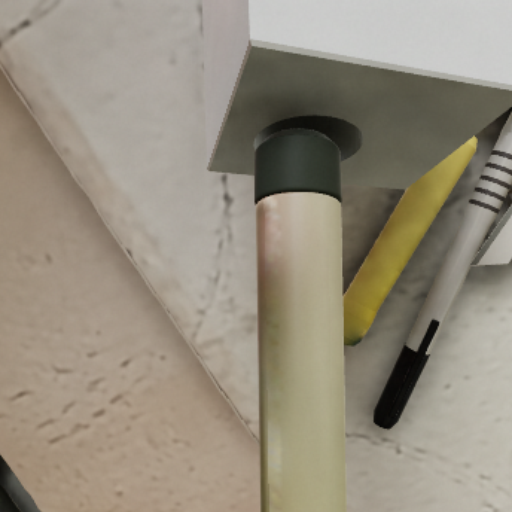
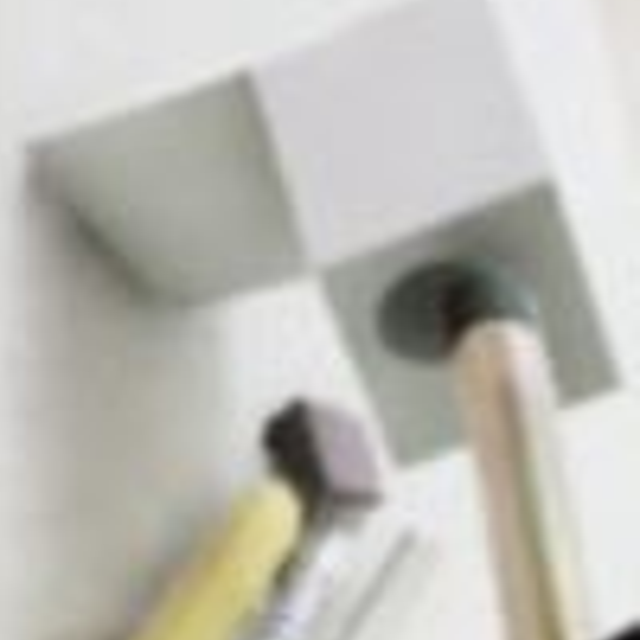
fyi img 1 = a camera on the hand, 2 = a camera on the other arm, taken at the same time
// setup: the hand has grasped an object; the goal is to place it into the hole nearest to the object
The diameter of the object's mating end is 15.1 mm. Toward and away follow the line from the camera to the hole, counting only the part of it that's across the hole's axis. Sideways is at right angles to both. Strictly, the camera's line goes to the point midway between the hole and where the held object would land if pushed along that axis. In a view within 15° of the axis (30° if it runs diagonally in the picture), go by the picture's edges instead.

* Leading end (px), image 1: (297, 142)
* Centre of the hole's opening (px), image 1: (308, 144)
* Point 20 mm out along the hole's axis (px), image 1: (312, 246)
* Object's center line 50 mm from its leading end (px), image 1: (302, 430)
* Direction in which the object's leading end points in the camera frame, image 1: [-0.02, -1.00, 0.02]
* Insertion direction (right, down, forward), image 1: [-0.04, -1.00, 0.08]
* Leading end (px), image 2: (482, 294)
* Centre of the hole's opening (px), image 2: (437, 313)
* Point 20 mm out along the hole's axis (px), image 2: (469, 421)
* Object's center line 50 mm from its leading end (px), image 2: (544, 586)
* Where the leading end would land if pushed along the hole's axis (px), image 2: (475, 272)
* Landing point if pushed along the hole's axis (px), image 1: (296, 119)

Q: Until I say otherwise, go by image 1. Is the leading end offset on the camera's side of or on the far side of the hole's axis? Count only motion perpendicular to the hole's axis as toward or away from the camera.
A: Camera's side

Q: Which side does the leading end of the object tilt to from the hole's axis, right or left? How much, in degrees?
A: Right, 1 degree

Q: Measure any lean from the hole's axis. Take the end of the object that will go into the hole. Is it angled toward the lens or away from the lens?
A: Toward the lens

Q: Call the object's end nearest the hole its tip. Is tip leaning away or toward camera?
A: toward

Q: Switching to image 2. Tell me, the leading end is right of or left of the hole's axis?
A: Right
